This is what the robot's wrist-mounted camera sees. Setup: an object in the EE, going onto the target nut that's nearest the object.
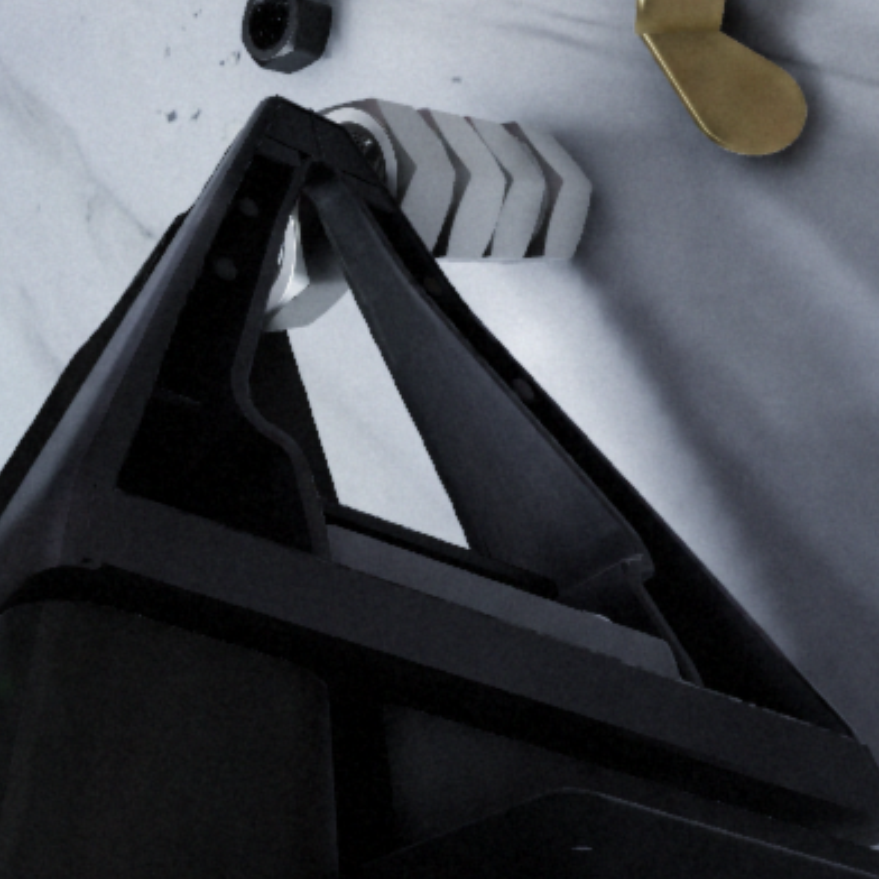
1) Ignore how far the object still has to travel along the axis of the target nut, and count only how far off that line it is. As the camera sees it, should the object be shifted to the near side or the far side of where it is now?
the near side

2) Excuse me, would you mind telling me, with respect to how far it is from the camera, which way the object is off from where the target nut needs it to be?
Too far from the camera

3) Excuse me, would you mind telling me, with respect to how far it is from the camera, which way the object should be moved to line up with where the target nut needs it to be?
Nearer the camera

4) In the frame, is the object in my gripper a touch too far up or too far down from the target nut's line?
down

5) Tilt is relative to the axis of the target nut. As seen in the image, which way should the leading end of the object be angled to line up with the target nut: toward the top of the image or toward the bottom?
bottom

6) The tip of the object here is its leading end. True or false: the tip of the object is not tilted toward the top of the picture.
False

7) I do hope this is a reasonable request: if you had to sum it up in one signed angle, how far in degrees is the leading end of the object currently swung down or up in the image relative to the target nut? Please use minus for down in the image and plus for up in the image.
+5°
